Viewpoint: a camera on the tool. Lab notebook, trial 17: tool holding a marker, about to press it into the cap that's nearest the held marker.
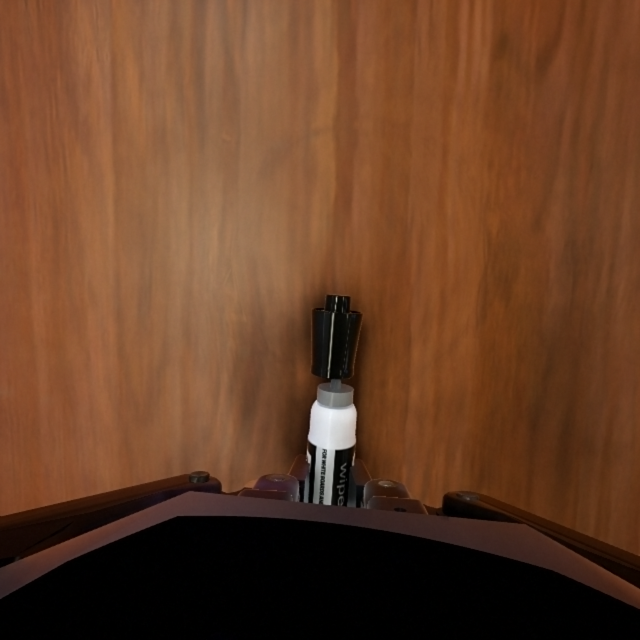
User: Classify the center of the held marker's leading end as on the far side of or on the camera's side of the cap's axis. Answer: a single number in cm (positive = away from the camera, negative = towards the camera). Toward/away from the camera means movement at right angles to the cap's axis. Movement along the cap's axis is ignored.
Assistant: -0.03
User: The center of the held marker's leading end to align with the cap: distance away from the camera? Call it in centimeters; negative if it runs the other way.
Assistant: 0.03
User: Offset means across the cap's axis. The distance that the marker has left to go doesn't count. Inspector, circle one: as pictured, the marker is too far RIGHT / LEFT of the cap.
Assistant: Right
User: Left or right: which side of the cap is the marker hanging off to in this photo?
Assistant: right
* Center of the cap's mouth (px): [331, 373]
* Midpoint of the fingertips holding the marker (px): [327, 486]
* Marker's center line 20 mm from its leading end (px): [332, 430]
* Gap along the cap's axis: 0.12 cm
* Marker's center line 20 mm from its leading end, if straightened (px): [331, 430]
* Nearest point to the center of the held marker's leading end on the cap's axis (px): [331, 376]
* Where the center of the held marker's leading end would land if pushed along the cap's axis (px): [336, 374]
